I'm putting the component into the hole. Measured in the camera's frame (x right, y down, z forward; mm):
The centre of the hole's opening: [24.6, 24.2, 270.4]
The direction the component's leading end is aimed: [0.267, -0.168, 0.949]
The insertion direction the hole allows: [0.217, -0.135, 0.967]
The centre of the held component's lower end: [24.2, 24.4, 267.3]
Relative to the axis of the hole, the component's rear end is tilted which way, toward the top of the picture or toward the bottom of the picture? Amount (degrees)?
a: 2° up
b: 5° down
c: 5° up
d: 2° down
d
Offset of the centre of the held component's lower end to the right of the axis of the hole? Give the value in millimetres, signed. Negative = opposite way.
0
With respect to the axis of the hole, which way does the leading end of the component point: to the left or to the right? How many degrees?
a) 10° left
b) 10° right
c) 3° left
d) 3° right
d
